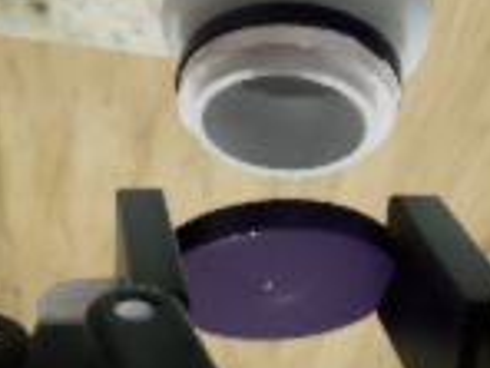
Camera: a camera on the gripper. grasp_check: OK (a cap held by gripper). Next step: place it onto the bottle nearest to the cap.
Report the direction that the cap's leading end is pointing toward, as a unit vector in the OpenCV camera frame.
[0.04, -0.82, 0.56]
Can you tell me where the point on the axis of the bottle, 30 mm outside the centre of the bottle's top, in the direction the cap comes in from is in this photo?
(267, 278)
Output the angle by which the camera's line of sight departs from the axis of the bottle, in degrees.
53
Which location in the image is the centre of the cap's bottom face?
(271, 262)
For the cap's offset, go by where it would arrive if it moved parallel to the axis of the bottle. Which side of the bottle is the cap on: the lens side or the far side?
the lens side
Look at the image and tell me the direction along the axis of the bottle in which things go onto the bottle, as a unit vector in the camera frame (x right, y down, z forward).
[0.20, -0.82, 0.53]
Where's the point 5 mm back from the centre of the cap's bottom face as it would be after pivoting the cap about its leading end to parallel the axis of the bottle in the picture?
(268, 290)
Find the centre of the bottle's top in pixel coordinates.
(282, 127)
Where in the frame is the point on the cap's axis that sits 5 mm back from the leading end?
(274, 290)
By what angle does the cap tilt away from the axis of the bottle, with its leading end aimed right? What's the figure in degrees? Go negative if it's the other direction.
-10
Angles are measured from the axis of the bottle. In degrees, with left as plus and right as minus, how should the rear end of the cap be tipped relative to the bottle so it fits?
+10°
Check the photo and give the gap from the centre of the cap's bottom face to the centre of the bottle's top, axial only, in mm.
28.0
